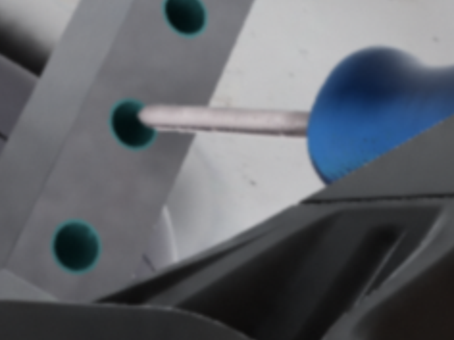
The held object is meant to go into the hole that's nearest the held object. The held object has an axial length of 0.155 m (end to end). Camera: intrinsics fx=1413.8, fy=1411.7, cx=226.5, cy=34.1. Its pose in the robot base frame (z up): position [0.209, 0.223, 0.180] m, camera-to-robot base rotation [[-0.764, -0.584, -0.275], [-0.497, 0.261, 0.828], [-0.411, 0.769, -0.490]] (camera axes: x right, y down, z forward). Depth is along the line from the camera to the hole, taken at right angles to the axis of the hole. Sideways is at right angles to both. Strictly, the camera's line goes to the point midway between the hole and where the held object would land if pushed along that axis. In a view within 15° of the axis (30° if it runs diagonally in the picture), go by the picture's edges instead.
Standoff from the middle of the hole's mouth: 0.0071 m
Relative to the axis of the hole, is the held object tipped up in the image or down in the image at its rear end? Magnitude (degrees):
Down, 13°
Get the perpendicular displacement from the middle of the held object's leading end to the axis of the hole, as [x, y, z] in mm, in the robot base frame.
[-1.9, 0.0, -1.3]
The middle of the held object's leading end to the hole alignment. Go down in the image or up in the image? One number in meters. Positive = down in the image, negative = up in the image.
0.0009
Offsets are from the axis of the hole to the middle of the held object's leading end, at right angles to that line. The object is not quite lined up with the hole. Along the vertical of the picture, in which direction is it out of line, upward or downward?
Upward
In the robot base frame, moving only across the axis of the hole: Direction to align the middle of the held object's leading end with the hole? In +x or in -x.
-x
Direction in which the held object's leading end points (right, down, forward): [-0.50, 0.02, 0.86]
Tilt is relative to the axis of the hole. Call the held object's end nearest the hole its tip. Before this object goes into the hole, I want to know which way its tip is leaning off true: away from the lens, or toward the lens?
Away from the lens
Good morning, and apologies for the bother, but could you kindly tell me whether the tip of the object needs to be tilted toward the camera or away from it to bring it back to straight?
Toward
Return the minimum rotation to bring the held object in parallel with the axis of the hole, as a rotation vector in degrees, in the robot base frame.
[12, 0, 8]
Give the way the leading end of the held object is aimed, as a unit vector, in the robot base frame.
[0.14, 0.97, -0.20]
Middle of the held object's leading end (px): (139, 115)
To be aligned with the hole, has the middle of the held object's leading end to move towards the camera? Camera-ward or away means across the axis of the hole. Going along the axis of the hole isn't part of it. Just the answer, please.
No
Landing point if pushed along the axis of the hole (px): (121, 124)
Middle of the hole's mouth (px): (133, 124)
